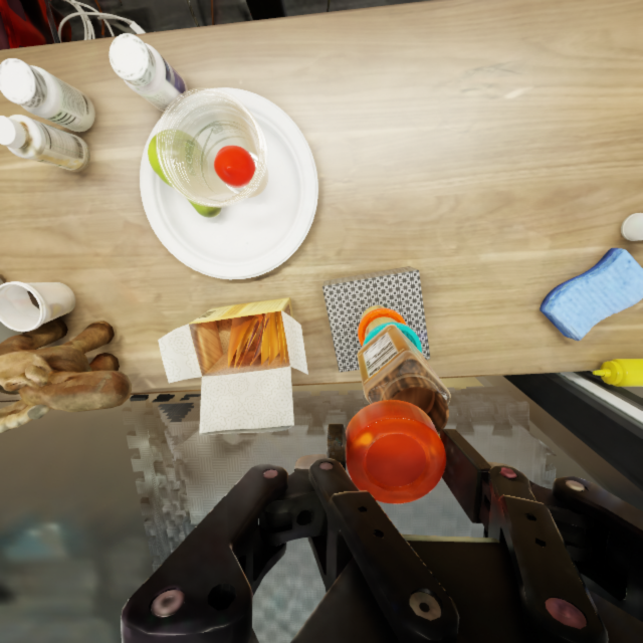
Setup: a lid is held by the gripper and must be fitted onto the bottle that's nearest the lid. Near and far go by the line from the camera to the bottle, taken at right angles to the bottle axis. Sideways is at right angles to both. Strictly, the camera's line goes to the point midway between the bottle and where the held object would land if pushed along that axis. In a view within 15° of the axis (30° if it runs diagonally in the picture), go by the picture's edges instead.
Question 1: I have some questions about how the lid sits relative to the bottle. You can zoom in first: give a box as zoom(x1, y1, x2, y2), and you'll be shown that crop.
zoom(250, 310, 460, 520)
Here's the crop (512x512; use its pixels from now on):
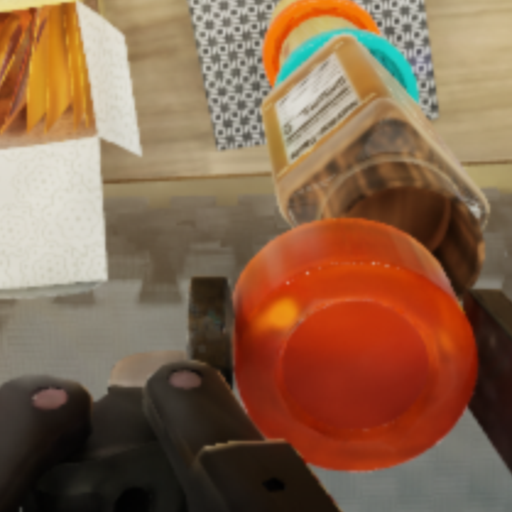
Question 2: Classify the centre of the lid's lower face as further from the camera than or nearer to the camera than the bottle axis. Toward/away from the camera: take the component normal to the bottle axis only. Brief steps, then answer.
Leading end at [341, 321], bottle at [403, 253]
Gap along the axis ≈ 34.1 mm
Pushed straight on, it lands at [319, 237]
Its miss has a component of 41.9 px nearer to the camera
Scale that way ≈ 3.86 px/mm
Offset = 41.9 / 3.86 = 10.9 mm
Final answer: nearer
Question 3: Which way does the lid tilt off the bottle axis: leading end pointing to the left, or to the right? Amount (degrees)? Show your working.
Leading end at [341, 321]
10 mm back along its center line: [351, 352]
If it were straight, that would be at [350, 352]
The difference has a component of 0.9 px to the right
At about 5.44 px/mm, that's 0.9 / 5.44 = 0.2 mm
Its back end leans asin(0.2 / 10) = 1° that way, so its leading end points to the left
Final answer: 1° left
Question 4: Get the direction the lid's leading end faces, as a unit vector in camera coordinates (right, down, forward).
[0.02, -0.23, 0.97]
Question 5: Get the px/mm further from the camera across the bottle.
3.8
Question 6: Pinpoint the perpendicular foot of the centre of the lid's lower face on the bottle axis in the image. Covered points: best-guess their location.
[443, 341]
